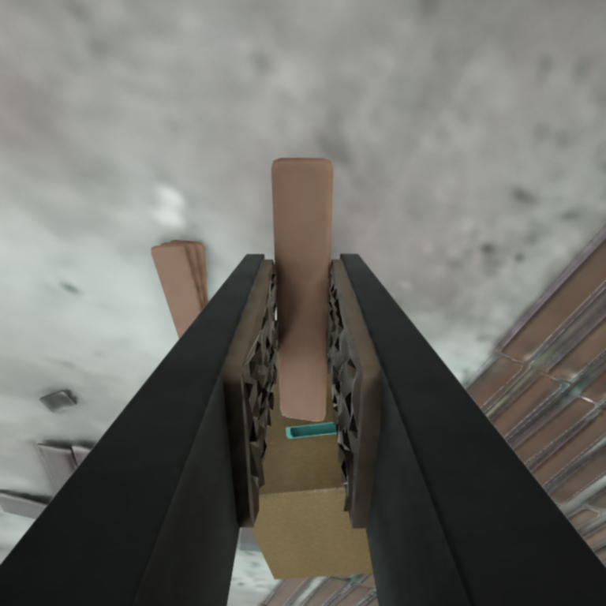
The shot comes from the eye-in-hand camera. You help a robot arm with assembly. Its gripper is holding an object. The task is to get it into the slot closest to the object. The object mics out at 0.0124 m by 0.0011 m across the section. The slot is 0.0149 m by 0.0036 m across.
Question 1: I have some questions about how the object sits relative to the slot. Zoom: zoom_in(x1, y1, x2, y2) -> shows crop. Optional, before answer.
zoom_in(120, 230, 410, 520)
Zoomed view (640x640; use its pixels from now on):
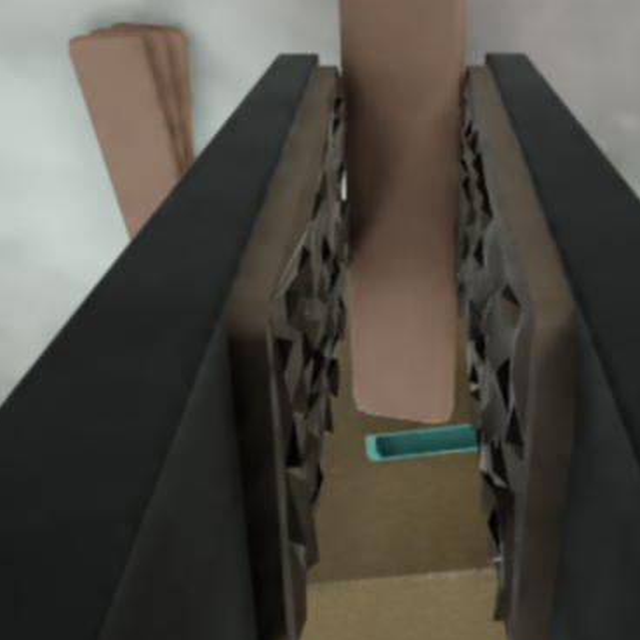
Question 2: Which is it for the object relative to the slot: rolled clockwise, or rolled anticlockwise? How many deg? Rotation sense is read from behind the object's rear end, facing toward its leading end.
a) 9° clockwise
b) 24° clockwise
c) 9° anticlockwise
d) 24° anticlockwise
a
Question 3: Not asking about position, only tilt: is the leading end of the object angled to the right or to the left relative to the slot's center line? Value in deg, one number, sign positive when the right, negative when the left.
-11
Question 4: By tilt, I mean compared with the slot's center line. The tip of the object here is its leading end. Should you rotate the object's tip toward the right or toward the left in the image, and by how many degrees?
Toward the right, 11°
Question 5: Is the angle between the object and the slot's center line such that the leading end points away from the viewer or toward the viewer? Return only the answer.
toward
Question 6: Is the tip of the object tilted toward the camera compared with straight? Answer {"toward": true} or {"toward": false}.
{"toward": true}
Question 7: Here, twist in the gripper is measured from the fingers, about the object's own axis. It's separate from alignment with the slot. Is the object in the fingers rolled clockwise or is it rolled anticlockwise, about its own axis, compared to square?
clockwise
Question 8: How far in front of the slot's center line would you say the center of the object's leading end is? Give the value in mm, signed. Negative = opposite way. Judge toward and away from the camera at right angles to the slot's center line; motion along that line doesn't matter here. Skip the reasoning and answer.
4.5
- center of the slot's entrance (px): (428, 441)
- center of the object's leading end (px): (402, 418)
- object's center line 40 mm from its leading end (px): (400, 114)
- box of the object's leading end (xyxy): [355, 409, 449, 427]
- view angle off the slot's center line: 41°
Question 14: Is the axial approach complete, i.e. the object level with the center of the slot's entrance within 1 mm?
no
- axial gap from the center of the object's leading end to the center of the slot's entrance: 10.3 mm
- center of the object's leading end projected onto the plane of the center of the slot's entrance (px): (417, 474)
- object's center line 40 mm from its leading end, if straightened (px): (326, 135)
